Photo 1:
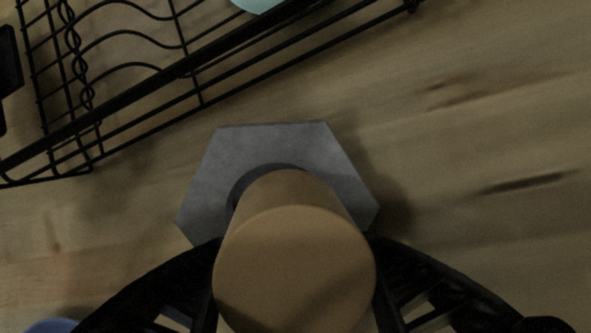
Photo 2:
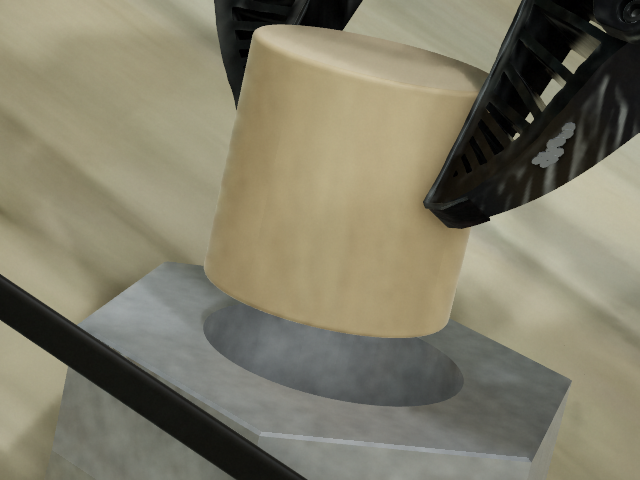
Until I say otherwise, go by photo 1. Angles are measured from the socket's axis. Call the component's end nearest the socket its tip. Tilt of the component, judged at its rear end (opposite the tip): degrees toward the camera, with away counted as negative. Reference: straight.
-2°
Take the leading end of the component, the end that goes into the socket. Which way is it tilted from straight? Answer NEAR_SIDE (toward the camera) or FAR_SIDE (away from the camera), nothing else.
NEAR_SIDE
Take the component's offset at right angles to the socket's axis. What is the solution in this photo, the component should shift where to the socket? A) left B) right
A
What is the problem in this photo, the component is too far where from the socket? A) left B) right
B
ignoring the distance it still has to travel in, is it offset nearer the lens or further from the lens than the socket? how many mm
nearer the lens, 1 mm
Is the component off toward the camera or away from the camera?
toward the camera
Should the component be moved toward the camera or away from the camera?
away from the camera
